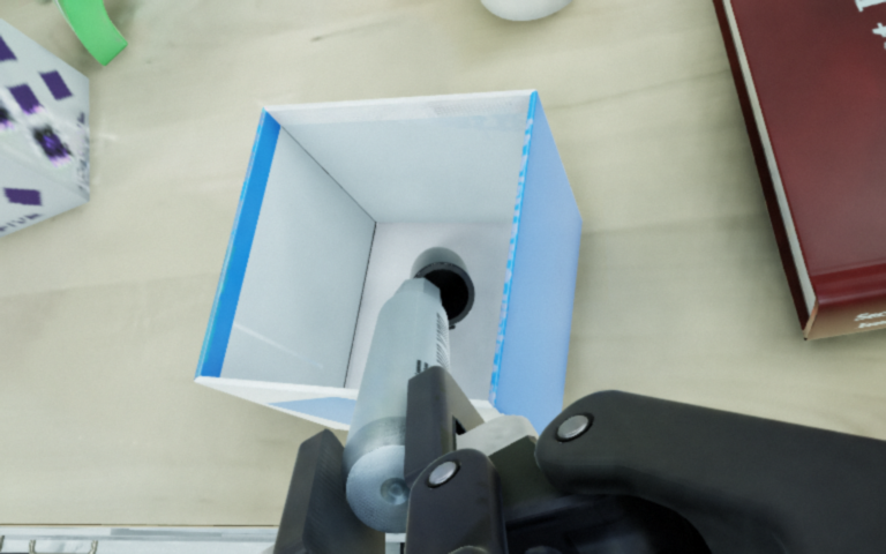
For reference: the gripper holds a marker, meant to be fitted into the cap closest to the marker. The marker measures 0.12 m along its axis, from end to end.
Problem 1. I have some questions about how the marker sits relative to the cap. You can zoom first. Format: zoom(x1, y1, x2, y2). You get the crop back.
zoom(340, 230, 510, 400)
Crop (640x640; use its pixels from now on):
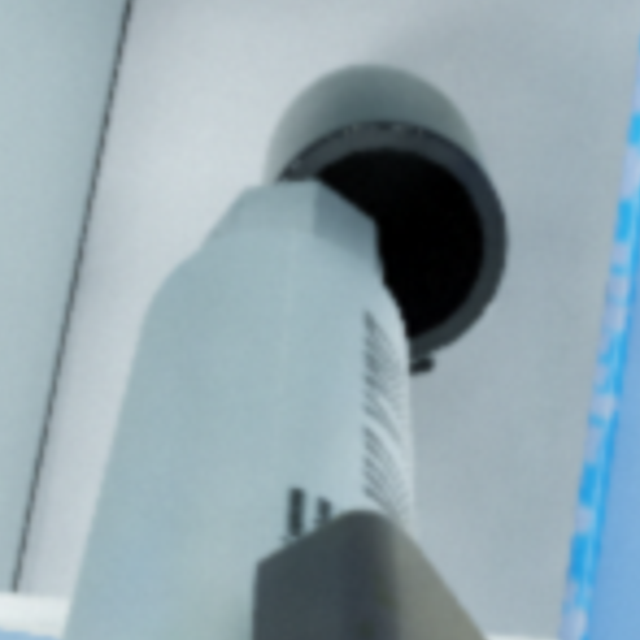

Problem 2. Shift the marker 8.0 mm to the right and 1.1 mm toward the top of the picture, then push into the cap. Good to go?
Not yet. Tilt the marker's back end 2° toward the top of the picture, pivoting on its leading end. Then make that move, and slide it straight in.
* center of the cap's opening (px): (383, 246)
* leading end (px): (292, 267)
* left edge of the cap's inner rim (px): (281, 247)
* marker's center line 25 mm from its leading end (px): (283, 358)
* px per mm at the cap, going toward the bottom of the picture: 11.0
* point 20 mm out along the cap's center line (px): (392, 305)
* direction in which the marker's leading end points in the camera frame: [0.00, -0.26, 0.97]

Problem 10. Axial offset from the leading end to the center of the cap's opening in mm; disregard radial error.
Unclear from nearly end-on: probably 0 to 8 mm. A side view would settle it.
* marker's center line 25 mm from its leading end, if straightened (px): (293, 346)
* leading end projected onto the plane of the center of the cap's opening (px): (292, 259)
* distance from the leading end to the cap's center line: 8.1 mm
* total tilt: 3°
